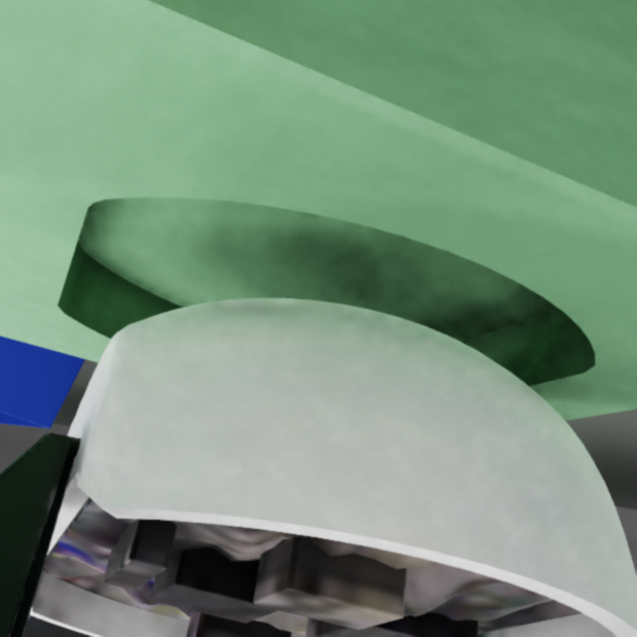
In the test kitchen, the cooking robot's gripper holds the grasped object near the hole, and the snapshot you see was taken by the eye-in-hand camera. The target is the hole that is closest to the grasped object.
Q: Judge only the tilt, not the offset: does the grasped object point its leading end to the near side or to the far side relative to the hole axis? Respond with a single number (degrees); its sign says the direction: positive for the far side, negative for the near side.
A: 14
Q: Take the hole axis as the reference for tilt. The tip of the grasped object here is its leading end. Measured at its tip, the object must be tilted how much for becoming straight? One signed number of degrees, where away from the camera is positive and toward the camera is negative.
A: -14°
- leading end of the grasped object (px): (315, 416)
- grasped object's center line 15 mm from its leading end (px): (300, 519)
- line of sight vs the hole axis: 73°
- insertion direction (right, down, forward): [0.19, -0.92, 0.33]
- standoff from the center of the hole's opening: 11.2 mm
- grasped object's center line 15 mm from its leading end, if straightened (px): (295, 523)
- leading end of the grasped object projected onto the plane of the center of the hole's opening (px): (329, 343)
